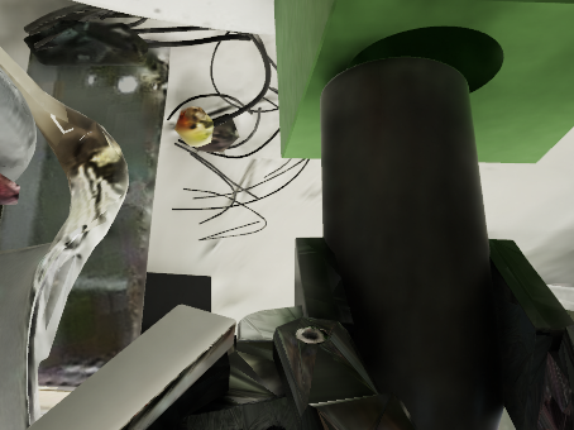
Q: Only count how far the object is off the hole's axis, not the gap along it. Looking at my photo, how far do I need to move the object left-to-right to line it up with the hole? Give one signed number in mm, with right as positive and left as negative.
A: +7 mm
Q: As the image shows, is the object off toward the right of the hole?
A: No
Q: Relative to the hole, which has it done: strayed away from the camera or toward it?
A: away
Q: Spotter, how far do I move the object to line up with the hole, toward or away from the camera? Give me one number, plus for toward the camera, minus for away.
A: +3 mm
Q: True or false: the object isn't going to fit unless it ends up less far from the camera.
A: True
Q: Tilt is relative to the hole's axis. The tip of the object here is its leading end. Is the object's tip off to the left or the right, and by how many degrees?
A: The right, 1.9°
